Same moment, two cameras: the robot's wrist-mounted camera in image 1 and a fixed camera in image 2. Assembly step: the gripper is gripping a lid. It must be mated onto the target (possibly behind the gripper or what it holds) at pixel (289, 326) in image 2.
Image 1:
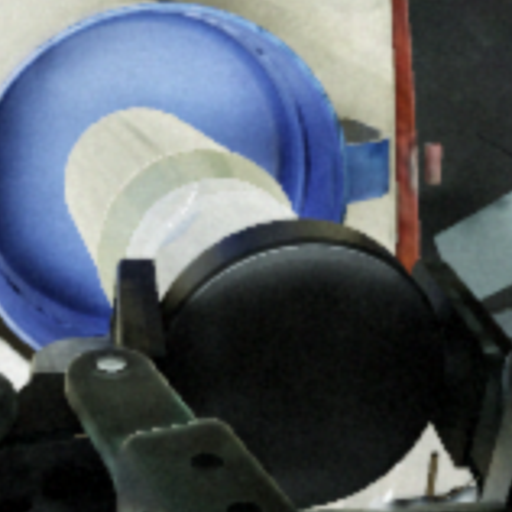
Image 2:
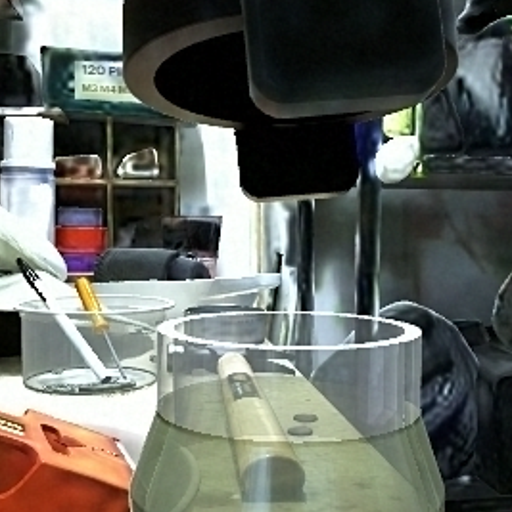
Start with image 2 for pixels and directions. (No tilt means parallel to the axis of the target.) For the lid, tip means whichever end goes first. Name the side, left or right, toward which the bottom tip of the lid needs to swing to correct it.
left
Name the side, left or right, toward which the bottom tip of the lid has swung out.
right
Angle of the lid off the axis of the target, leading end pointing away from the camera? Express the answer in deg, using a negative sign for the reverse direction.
-9
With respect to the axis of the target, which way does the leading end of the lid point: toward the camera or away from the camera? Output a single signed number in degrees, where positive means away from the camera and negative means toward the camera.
-9
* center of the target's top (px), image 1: (229, 284)
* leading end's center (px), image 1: (289, 356)
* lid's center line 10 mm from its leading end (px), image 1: (300, 382)
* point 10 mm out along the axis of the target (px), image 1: (243, 301)
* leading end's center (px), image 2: (290, 83)
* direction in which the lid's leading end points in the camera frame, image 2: [0.03, 0.99, -0.12]
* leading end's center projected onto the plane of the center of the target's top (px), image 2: (286, 326)
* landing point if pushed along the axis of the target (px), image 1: (229, 286)
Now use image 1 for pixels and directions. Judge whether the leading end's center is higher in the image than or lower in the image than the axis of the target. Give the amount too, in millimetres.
lower, 0.4 mm
